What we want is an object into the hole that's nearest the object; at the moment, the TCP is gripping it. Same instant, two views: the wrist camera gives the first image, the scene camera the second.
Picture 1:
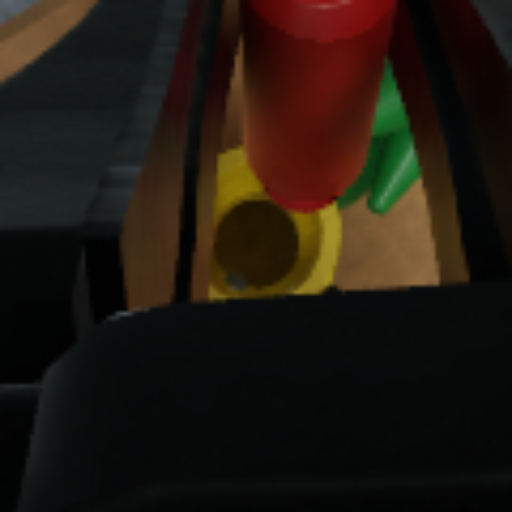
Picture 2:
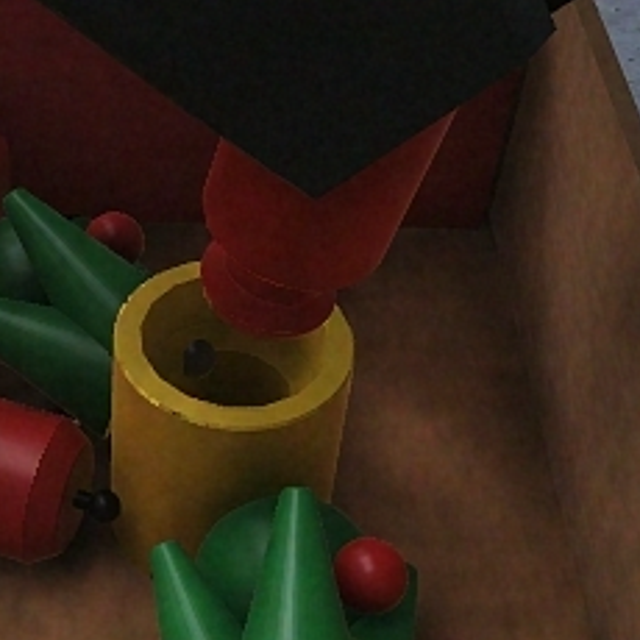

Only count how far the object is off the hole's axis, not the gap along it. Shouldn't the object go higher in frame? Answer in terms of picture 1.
No

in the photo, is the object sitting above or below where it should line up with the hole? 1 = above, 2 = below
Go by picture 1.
1

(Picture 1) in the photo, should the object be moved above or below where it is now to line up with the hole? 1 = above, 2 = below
2

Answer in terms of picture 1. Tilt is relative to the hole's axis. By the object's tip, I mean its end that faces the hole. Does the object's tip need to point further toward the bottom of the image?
No

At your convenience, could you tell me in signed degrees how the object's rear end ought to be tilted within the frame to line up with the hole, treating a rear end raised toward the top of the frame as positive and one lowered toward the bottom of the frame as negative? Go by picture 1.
-12°

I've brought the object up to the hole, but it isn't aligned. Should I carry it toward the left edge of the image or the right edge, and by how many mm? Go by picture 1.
The left edge, 6 mm

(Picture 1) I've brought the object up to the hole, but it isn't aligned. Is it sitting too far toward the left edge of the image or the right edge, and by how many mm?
The right edge, 6 mm

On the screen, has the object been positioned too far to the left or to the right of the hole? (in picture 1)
It has been positioned too far to the right.
